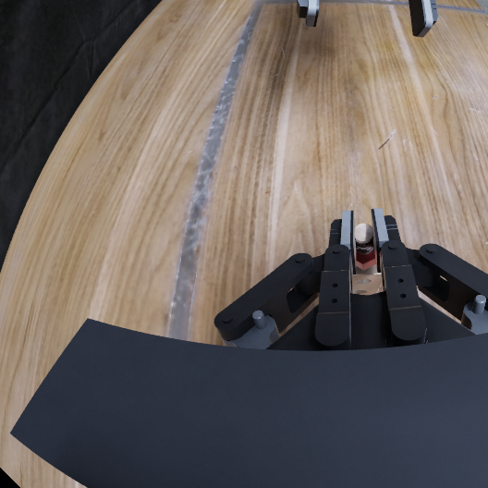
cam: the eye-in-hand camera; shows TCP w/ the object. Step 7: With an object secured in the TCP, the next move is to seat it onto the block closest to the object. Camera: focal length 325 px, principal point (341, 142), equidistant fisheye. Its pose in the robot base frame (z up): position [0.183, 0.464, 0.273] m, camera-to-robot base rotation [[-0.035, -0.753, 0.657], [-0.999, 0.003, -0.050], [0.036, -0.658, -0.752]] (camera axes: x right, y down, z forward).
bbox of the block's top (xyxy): [341, 234, 387, 275]
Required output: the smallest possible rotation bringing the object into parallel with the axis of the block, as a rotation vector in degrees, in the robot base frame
[7, -1, 0]
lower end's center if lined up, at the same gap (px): (364, 252)
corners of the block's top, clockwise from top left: (341, 235), (383, 234), (387, 273), (342, 275)
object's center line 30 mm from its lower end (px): (363, 234)
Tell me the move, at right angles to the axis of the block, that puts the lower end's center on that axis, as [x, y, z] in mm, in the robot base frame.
[0.4, 0.2, 0.0]
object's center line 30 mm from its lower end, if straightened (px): (369, 234)
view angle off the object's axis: 22.3°
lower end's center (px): (364, 253)
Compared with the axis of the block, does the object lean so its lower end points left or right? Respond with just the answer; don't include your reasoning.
right
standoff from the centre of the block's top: 0.4 cm
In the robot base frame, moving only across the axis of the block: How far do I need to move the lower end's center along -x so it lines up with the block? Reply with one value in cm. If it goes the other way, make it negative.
0.0
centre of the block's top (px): (363, 254)
